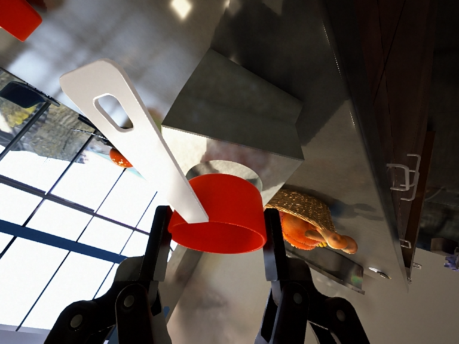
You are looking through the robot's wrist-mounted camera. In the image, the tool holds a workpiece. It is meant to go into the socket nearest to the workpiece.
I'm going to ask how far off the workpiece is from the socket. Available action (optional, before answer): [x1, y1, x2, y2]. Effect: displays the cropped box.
[170, 100, 320, 250]
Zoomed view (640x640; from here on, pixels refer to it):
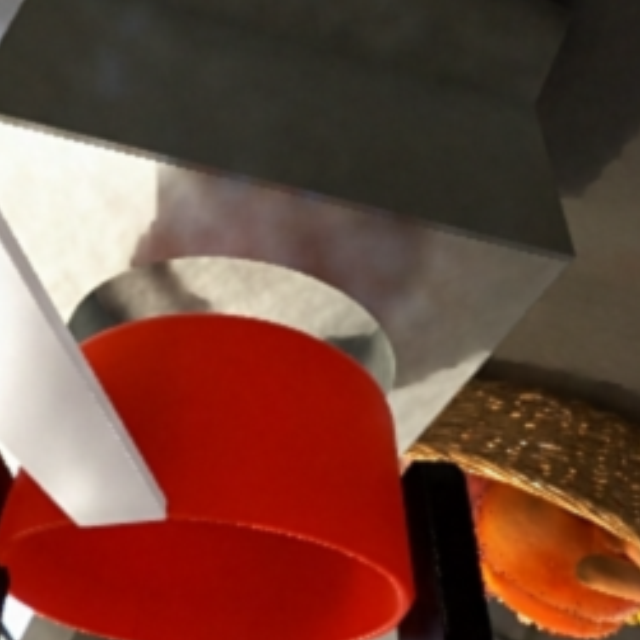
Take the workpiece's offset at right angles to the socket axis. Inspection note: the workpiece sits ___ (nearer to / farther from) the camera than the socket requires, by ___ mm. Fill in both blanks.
Nearer to, 5.8 mm
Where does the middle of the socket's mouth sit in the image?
(228, 370)
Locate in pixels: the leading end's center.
(222, 405)
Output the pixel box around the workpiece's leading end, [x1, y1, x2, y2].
[63, 306, 381, 477]
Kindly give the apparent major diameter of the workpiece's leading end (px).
320
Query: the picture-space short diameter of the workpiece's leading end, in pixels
169
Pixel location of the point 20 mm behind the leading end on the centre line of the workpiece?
(210, 513)
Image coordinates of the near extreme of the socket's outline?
(243, 259)
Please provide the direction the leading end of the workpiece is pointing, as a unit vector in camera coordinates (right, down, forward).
[0.07, -0.77, 0.63]
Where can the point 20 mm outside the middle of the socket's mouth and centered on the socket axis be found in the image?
(216, 464)
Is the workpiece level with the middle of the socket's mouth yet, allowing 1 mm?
No
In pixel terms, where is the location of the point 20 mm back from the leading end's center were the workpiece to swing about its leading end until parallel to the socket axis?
(208, 512)
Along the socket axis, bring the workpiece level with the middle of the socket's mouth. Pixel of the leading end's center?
(229, 353)
